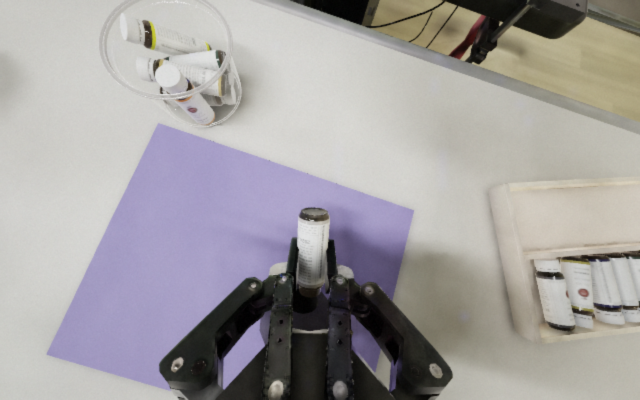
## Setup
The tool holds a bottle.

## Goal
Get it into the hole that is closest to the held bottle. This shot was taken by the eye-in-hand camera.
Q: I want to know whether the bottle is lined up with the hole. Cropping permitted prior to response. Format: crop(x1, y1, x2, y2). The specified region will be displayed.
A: crop(240, 180, 400, 340)
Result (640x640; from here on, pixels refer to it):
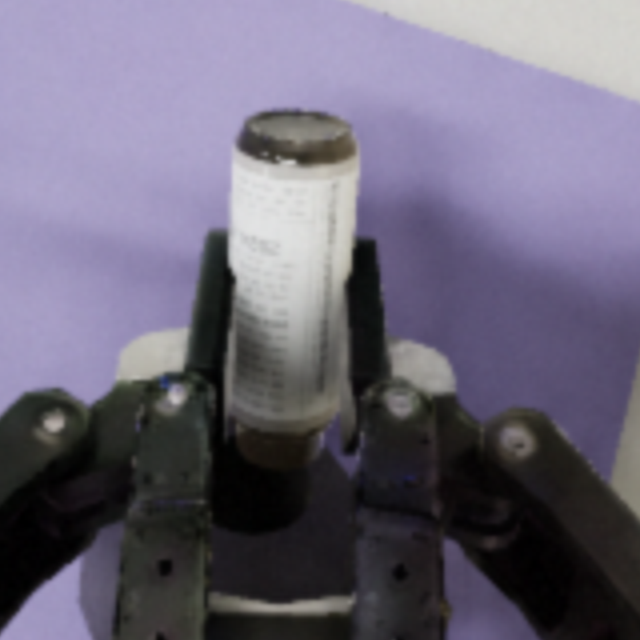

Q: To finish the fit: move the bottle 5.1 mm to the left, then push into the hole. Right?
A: Not yet. Tilt the bottle's tail end 6.0 deg to the right and 3.2 deg toward the viewer, pivoting on its leading end. Then make that move, and guide it straight in.
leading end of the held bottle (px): (280, 440)
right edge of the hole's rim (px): (312, 492)
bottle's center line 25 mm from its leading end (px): (286, 334)
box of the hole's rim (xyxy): [183, 434, 312, 534]
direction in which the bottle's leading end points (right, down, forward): [-0.06, 0.97, 0.25]
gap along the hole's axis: 11.7 mm
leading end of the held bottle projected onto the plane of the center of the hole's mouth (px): (272, 484)
